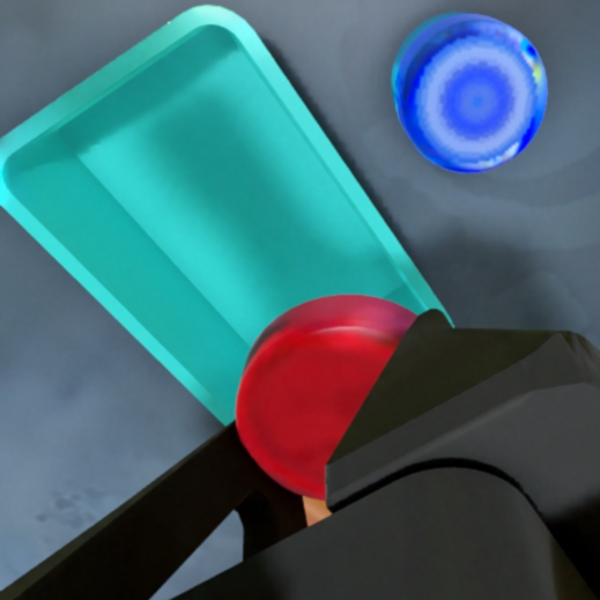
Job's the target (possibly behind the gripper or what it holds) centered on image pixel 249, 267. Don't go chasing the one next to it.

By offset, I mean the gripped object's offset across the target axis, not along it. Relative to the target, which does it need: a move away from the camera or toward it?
away

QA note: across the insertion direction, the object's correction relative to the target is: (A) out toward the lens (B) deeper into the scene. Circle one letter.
B
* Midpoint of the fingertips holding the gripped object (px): (355, 392)
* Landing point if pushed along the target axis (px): (314, 228)

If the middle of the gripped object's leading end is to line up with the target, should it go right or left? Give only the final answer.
Left

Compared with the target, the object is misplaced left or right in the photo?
Right
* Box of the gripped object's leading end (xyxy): [242, 292, 454, 469]
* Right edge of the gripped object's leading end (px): (454, 380)
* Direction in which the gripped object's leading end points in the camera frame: [-0.10, -0.49, 0.87]
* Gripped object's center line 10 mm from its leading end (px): (349, 421)

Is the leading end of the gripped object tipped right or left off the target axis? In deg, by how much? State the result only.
Right, 7°
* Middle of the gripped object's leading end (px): (350, 387)
